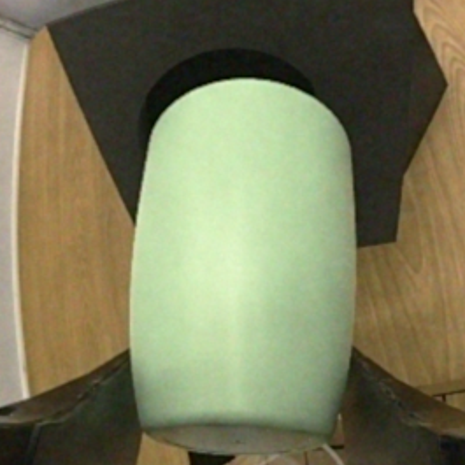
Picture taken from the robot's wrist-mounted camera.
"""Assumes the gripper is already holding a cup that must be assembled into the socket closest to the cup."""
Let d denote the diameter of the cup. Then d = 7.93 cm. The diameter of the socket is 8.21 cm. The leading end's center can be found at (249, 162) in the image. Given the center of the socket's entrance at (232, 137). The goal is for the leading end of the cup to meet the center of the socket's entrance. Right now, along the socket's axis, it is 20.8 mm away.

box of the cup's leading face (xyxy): [150, 78, 350, 224]
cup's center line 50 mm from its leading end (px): (243, 271)
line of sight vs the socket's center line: 32°
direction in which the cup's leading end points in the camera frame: [0.01, -0.88, 0.48]
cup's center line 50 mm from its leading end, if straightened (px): (260, 256)
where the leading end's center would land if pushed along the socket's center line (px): (245, 135)
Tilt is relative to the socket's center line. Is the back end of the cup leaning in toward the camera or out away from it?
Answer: away
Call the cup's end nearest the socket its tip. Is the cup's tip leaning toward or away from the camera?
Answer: It's leaning toward the camera.
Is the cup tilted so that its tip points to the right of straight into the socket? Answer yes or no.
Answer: yes
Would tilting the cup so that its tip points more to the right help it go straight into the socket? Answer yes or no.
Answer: no
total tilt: 11°
